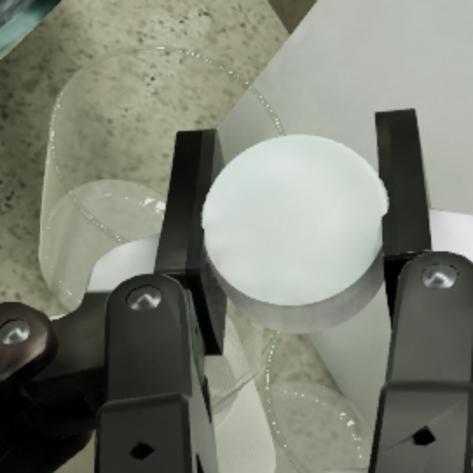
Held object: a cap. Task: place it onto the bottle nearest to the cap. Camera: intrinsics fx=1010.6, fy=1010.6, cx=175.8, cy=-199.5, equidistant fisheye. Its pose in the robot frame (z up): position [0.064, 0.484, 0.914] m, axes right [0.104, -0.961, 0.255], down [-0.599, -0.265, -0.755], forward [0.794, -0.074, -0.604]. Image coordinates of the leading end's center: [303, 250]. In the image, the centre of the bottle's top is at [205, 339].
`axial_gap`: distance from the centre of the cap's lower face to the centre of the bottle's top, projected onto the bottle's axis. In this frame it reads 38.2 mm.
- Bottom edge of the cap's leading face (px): [310, 333]
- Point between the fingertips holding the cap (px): [302, 162]
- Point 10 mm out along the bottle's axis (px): [220, 321]
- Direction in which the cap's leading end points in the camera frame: [0.19, 0.68, 0.70]
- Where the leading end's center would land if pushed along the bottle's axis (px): [235, 328]
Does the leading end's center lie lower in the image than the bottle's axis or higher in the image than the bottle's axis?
Higher
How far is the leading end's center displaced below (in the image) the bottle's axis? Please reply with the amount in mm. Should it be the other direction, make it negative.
-3
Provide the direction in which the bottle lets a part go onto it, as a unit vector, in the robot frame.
[0.00, 0.00, -1.00]
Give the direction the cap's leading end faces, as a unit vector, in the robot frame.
[0.17, -0.42, -0.89]
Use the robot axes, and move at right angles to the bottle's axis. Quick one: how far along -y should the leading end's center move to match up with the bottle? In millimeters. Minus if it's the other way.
-6
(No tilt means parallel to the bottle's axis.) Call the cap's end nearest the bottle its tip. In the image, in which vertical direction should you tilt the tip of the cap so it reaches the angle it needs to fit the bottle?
Down
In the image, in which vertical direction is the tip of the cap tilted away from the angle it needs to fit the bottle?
Up
